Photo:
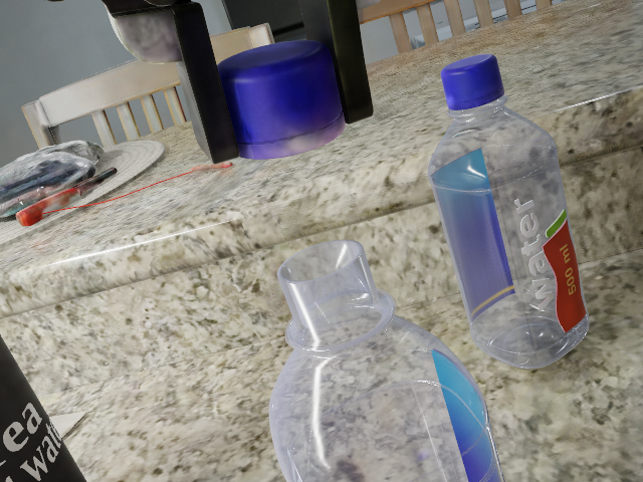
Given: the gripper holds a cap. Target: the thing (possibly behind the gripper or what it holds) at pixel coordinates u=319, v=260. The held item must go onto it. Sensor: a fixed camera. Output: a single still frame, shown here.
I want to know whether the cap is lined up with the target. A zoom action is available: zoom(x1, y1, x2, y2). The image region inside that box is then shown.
zoom(70, 0, 470, 400)
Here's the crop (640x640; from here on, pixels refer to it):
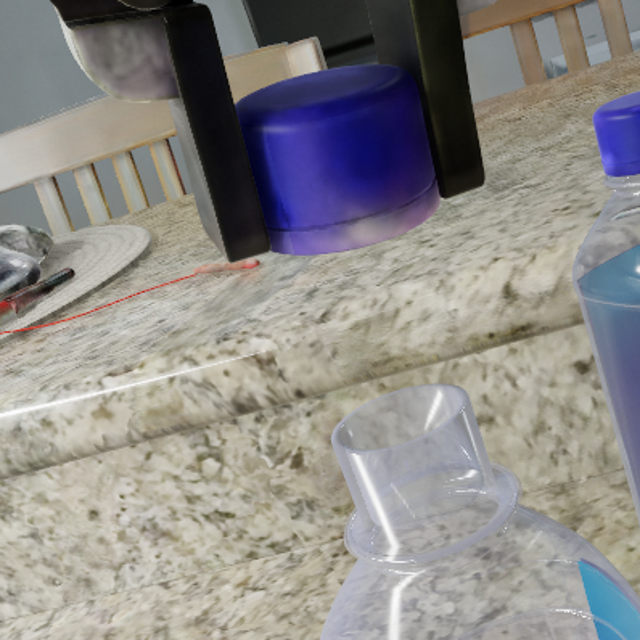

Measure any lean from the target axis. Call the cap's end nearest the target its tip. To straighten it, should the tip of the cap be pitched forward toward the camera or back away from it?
The tip should be pitched forward toward the camera.

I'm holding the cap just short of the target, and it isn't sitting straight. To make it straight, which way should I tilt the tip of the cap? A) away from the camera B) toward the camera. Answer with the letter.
B

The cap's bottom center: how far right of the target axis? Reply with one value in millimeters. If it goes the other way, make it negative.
3

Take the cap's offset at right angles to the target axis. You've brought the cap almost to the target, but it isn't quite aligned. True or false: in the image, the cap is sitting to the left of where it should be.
False

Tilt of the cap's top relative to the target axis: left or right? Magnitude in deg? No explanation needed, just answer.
6.3 degrees right

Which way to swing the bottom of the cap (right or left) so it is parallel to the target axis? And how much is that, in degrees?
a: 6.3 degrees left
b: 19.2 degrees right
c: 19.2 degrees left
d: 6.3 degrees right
d

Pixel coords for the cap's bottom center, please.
(347, 218)

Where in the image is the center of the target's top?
(399, 416)

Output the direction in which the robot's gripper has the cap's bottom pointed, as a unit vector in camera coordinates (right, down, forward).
[0.19, 0.86, 0.47]

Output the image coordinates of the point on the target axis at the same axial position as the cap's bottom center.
(331, 226)

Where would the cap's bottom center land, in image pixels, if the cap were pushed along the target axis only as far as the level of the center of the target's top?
(413, 407)

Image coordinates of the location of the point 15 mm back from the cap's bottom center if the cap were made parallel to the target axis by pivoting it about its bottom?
(316, 128)
